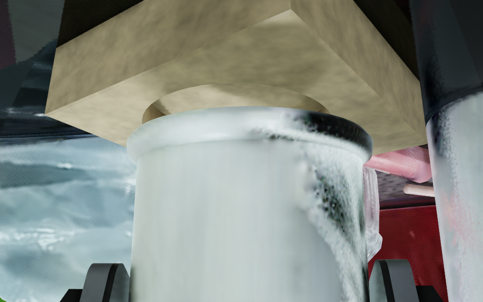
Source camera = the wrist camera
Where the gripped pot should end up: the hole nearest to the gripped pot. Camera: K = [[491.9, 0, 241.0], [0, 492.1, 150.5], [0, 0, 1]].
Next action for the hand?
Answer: Tilt the gripped pot's back end 8° nearer to the camera, pivoting on its leading end. Move the gripped pot 3.7 mm to the left and 33.1 mm further from the camera. Then guide it straight in.
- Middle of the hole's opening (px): [237, 129]
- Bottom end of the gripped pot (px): [249, 142]
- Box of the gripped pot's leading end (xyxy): [129, 104, 371, 166]
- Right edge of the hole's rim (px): [332, 130]
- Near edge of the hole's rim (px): [237, 82]
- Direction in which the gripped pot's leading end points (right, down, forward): [0.01, -0.97, 0.23]
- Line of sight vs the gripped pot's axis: 76°
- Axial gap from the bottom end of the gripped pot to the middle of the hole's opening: 18.6 mm
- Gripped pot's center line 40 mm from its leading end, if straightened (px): [247, 295]
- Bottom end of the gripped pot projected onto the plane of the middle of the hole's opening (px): [249, 82]
